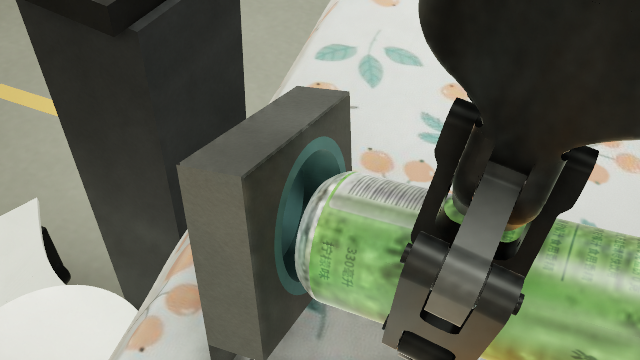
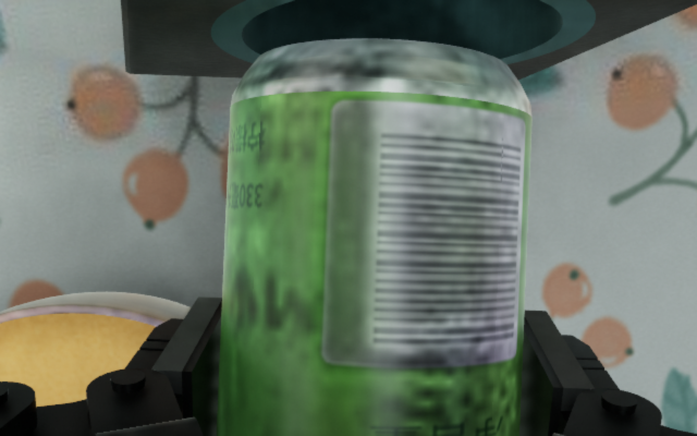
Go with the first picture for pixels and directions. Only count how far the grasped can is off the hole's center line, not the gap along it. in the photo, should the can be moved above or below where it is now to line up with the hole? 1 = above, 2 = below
1
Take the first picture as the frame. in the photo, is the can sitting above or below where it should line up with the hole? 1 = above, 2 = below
2
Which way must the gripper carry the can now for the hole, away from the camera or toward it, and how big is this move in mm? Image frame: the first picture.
Toward the camera, 2.1 mm.
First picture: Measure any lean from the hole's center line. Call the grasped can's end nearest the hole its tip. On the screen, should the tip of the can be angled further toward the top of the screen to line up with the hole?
No
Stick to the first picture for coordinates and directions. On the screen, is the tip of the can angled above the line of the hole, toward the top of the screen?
Yes
